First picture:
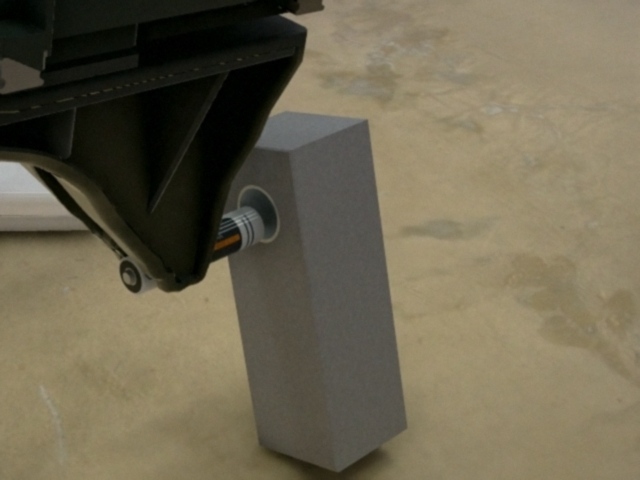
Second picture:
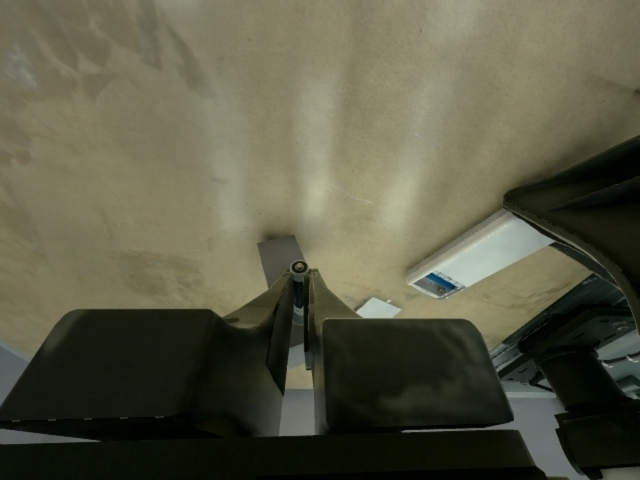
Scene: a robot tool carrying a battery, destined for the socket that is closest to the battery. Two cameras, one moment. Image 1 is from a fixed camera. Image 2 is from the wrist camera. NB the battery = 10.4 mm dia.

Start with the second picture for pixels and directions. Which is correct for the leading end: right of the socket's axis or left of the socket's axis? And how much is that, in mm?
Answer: 0.8 mm right
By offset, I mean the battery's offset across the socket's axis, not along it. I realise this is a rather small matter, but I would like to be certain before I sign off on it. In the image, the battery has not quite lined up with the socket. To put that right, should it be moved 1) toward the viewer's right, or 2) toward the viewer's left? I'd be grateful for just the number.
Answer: 2
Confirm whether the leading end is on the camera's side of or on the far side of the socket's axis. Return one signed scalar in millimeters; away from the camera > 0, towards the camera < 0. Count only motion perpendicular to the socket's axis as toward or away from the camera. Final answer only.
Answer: 2.8
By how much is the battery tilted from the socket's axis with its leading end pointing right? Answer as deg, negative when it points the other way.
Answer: 0
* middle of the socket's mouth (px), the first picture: [258, 214]
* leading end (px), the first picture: [252, 223]
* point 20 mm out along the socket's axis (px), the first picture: [203, 237]
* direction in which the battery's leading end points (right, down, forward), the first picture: [0.69, -0.32, 0.64]
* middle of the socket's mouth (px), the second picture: [301, 313]
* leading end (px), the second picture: [302, 308]
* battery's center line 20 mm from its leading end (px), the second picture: [301, 291]
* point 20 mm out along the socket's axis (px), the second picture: [299, 296]
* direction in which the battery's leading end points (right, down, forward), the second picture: [-0.01, 0.72, 0.69]
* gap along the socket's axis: 1.4 mm
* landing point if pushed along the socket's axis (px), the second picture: [302, 309]
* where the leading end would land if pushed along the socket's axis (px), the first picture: [256, 222]
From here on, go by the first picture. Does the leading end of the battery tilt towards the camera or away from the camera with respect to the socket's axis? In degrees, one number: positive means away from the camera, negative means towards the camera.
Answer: 0
